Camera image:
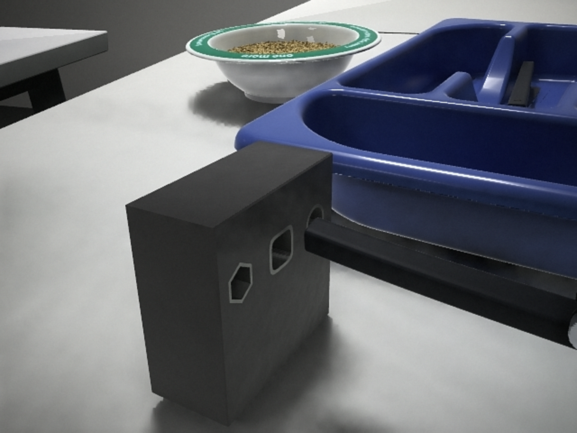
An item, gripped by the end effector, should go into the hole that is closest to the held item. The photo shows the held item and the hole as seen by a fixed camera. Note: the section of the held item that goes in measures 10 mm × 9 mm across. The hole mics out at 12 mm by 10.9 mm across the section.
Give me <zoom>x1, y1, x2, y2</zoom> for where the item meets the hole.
<zoom>190, 110, 390, 310</zoom>
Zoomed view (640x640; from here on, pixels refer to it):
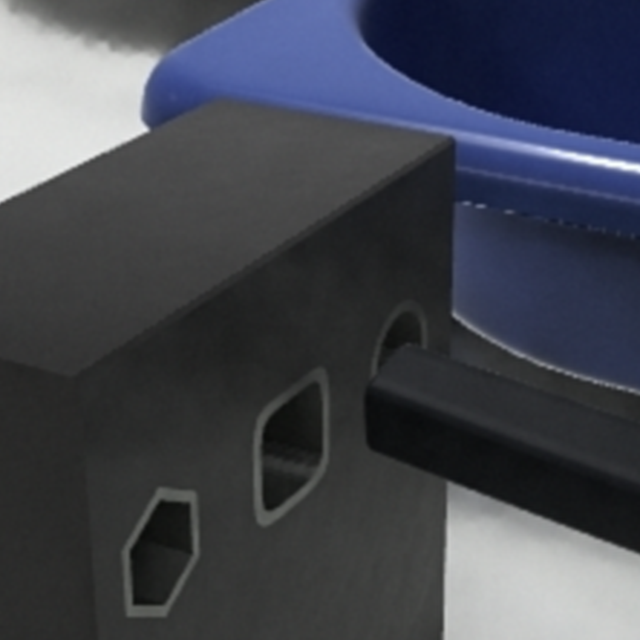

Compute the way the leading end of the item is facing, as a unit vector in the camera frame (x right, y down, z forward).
[-0.87, -0.27, 0.41]

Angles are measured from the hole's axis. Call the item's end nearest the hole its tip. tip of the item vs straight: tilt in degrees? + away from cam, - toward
-3°

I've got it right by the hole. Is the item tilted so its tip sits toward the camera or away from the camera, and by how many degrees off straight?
Tip toward the camera, 3°

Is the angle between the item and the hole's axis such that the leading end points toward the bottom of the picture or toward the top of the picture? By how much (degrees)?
Up, 4°

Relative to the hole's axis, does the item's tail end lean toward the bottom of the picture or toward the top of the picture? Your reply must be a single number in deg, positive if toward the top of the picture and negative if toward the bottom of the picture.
-4

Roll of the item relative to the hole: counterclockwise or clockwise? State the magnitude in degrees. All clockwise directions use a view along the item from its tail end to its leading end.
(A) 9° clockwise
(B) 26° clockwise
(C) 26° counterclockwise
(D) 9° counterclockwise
D

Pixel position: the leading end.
(383, 395)

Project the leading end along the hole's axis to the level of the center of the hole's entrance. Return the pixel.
(315, 379)

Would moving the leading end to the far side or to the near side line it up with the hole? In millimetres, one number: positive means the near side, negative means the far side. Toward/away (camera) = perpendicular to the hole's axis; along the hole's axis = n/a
1.2

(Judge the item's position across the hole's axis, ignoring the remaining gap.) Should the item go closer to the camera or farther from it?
Closer

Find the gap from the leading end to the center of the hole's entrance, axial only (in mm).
7.6 mm

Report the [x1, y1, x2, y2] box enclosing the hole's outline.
[259, 373, 323, 521]

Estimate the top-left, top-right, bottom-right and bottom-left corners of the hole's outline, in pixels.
(259, 422), (322, 373), (323, 469), (262, 521)

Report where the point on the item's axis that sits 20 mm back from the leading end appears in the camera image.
(573, 457)

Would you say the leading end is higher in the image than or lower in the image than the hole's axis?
Higher

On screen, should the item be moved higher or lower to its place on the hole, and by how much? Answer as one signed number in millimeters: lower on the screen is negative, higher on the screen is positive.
-7.0 mm
